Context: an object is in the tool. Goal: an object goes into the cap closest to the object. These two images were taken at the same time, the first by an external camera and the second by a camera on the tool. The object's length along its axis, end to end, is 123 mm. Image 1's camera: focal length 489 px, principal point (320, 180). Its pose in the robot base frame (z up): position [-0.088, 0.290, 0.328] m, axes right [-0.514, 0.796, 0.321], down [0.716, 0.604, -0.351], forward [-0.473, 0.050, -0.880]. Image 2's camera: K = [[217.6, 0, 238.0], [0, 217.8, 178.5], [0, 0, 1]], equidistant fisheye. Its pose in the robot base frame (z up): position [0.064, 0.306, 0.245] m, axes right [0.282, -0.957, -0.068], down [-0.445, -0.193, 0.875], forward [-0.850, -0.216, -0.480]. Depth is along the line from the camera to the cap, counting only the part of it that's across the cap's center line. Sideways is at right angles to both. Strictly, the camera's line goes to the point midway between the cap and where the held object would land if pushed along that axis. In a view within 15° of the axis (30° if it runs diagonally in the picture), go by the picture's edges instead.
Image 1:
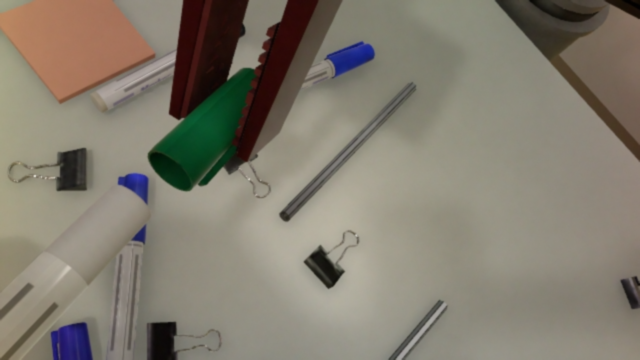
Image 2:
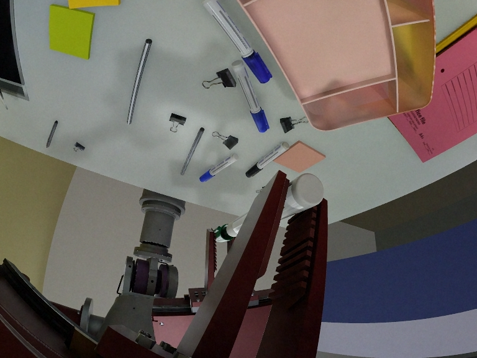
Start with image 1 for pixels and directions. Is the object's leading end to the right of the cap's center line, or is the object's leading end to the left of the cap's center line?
Left

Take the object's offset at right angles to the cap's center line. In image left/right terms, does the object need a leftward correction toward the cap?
No

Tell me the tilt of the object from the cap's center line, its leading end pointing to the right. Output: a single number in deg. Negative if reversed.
0

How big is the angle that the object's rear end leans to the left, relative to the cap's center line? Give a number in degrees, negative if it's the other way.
0
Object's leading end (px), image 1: (132, 201)
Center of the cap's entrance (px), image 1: (170, 171)
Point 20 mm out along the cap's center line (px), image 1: (120, 222)
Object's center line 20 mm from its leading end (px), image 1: (77, 257)
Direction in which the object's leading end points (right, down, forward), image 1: [0.47, -0.67, 0.57]
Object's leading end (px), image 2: (233, 229)
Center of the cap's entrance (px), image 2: (227, 232)
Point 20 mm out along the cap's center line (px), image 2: (233, 229)
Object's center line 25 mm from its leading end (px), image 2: (241, 225)
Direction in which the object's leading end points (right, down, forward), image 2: [-0.27, 0.34, 0.90]
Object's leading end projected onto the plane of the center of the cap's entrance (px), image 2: (229, 231)
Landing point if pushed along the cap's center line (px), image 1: (164, 168)

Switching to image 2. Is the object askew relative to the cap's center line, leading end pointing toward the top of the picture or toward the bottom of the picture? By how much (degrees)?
Up, 1°
